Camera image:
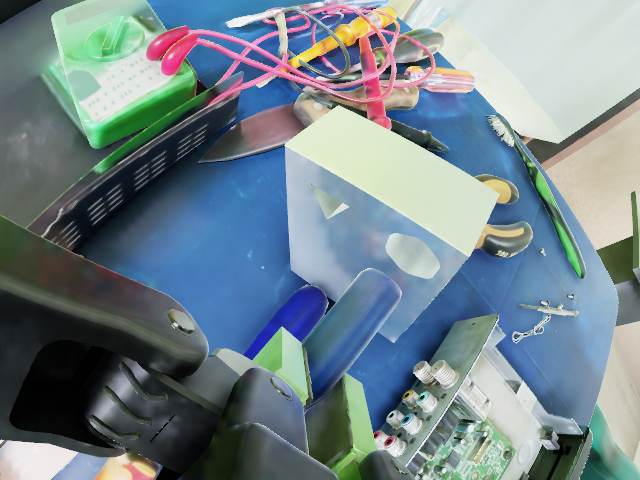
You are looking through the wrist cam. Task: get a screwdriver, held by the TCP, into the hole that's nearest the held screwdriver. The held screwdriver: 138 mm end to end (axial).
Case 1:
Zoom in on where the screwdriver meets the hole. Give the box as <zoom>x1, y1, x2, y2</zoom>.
<zoom>280, 200, 490, 410</zoom>
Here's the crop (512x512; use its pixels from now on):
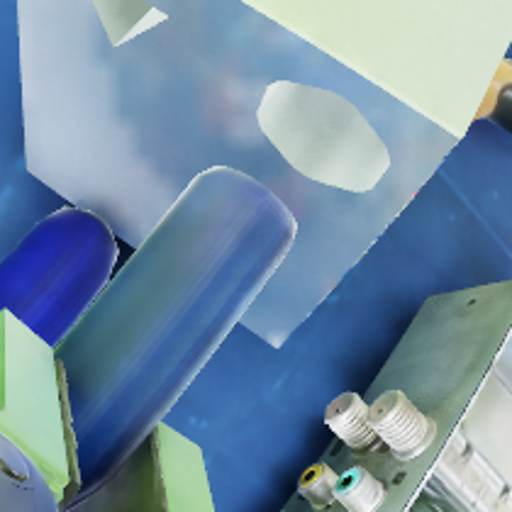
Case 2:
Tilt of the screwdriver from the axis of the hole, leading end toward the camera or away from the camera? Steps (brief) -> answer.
If it were straight, the screwdriver would be seen about 61° from end-on
It's seen about 69° from end-on
Its rear end leans 69 - 61 = 8° away from the camera, so its leading end points toward the camera
Answer: Toward
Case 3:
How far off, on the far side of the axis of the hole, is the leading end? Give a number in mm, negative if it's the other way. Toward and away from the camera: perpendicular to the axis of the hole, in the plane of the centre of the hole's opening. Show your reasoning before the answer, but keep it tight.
Leading end at [256, 196], hole at [321, 138]
Gap along the axis ≈ 9.9 mm
Pushed straight in, it lands at [294, 144]
Its miss has a component of 20.1 px away from the camera
Scale that way ≈ 4.24 px/mm
Offset = 20.1 / 4.24 = 4.7 mm
Answer: 4.7
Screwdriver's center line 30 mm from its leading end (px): [110, 383]
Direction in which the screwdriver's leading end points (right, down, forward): [0.63, -0.71, 0.33]
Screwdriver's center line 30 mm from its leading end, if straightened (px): [115, 380]
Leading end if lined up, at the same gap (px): [283, 192]
